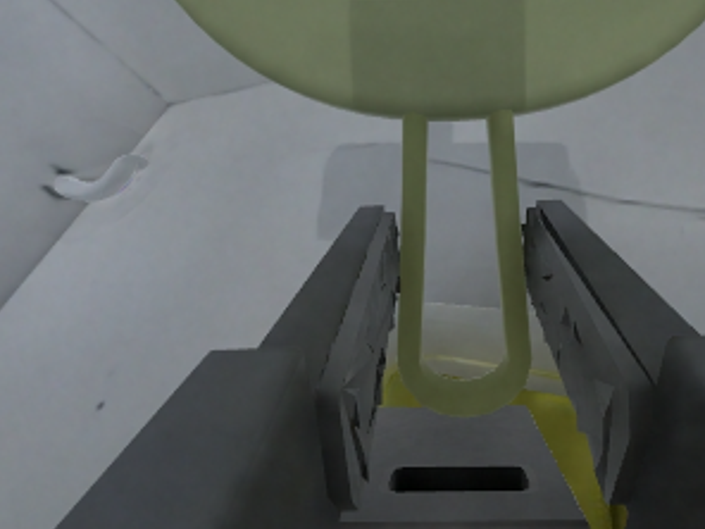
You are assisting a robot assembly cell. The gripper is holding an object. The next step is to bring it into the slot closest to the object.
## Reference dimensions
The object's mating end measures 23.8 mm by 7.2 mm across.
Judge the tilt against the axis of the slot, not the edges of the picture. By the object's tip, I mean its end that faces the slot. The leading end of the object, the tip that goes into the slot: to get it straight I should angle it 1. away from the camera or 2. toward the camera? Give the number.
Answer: 2
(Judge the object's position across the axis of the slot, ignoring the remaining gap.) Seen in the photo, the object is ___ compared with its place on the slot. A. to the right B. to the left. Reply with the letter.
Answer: A
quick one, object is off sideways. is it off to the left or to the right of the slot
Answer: to the right
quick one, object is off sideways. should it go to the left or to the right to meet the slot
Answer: to the left
